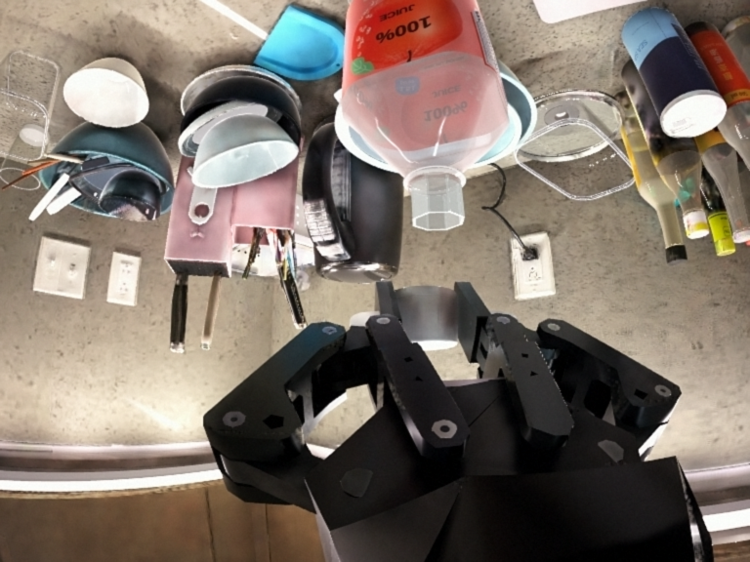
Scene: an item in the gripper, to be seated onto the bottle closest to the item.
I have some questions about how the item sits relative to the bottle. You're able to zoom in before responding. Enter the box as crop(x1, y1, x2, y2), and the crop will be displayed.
crop(320, 170, 520, 370)
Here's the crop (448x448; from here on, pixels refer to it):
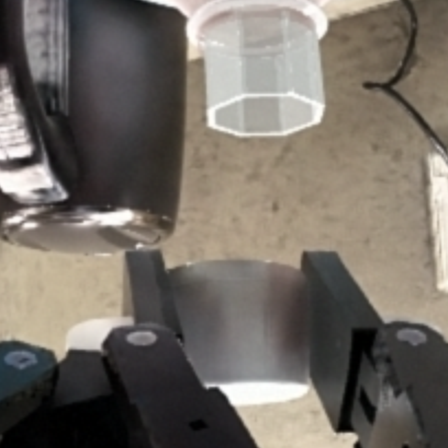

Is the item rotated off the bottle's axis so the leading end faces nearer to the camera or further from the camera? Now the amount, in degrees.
5.2° further

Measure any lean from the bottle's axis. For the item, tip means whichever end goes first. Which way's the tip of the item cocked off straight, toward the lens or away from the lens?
Away

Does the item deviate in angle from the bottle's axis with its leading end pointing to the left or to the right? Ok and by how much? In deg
0.7° left
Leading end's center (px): [227, 281]
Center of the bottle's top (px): [265, 116]
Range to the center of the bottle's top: 18.4 cm
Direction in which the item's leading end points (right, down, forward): [0.00, -0.95, 0.31]

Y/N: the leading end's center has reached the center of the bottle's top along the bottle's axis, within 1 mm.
No
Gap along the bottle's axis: 0.0370 m
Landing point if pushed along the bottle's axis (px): [220, 113]
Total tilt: 5.2°
